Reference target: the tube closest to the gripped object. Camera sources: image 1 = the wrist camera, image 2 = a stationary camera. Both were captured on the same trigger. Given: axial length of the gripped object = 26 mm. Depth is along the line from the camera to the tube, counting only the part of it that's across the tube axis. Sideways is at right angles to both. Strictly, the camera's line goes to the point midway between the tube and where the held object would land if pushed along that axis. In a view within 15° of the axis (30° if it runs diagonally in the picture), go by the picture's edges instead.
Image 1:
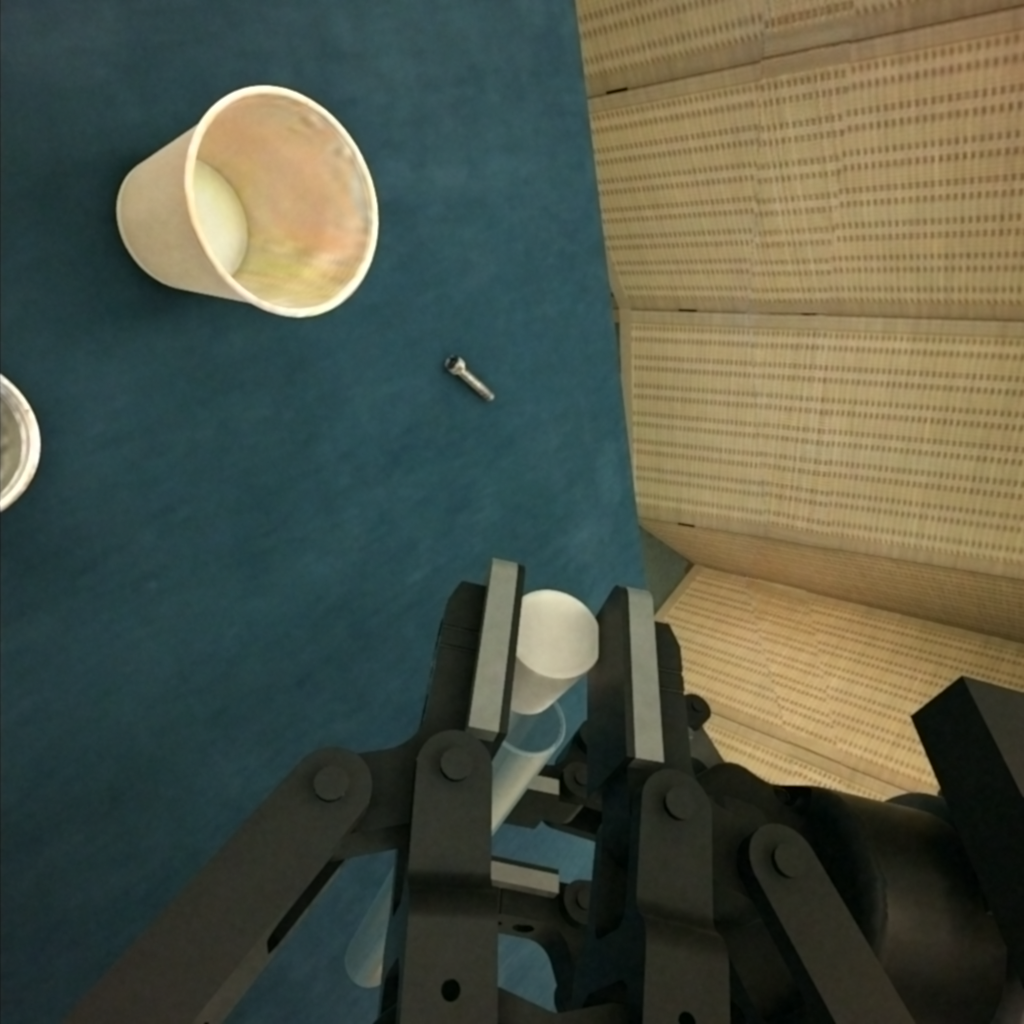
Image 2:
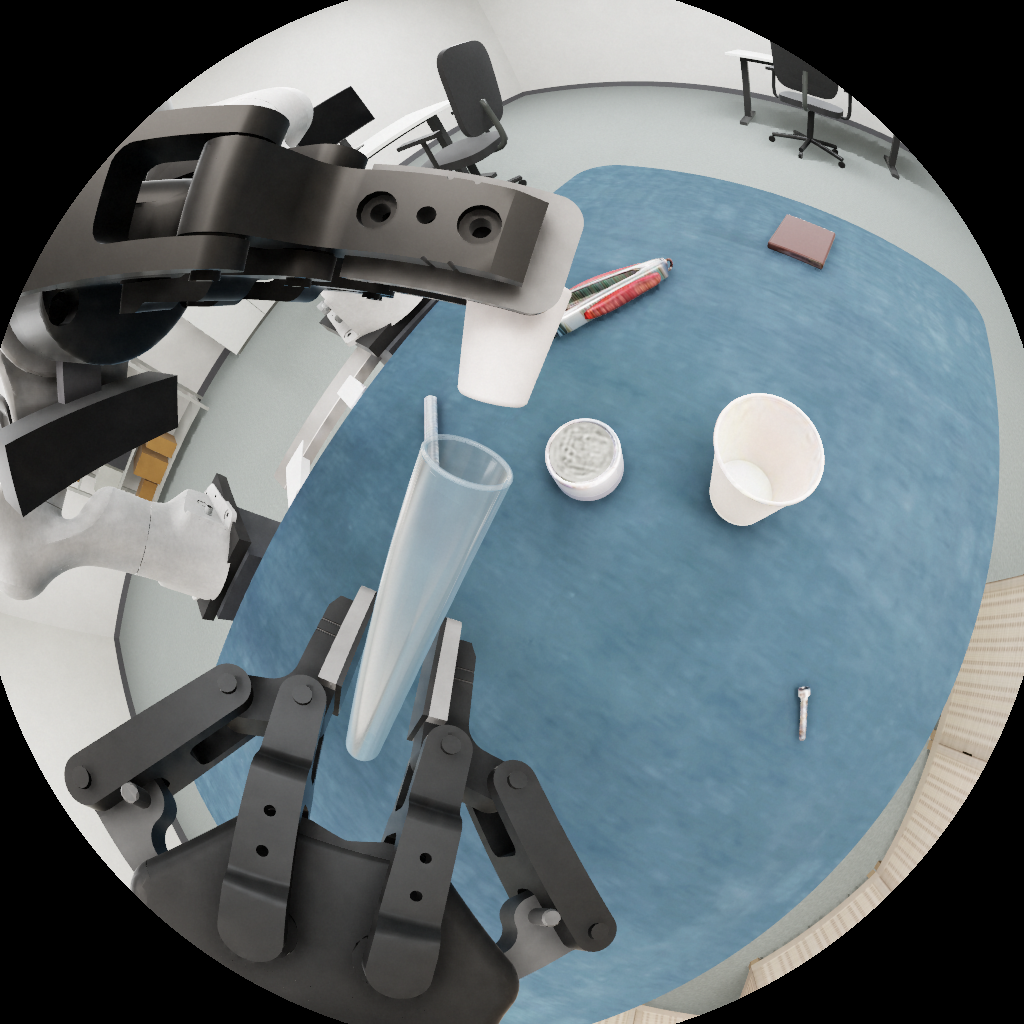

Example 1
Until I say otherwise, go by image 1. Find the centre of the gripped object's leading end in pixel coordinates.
(524, 684)

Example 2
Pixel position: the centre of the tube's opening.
(526, 716)

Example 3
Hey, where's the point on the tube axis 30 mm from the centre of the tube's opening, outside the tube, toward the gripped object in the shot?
(572, 645)

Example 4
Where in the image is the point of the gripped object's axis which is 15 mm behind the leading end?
(540, 655)

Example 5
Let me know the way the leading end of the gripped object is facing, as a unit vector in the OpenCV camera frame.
[-0.23, 0.60, 0.77]

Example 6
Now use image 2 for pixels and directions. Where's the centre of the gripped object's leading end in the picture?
(491, 397)

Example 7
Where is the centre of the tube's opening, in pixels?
(468, 458)

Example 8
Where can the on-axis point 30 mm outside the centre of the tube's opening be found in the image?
(527, 327)

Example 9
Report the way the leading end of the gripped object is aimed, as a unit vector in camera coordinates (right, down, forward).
[-0.24, 0.86, 0.45]

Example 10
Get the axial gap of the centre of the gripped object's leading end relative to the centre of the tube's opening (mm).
12.9

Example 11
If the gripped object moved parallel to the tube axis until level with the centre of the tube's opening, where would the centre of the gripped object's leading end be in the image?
(470, 448)

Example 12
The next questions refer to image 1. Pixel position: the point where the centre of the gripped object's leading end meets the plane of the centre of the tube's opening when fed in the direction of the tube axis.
(506, 713)

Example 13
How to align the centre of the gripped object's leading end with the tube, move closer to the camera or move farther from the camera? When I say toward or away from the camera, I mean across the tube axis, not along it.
farther

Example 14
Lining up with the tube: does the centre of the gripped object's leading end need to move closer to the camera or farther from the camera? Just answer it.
farther

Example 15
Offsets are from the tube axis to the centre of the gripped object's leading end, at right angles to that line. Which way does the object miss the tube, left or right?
left

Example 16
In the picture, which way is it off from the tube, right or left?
left

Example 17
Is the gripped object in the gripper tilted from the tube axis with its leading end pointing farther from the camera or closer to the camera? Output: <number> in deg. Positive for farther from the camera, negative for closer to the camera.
11

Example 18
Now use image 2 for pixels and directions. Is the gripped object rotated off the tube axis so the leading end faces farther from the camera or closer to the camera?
closer

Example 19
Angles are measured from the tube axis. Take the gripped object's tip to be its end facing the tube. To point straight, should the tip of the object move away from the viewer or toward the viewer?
away
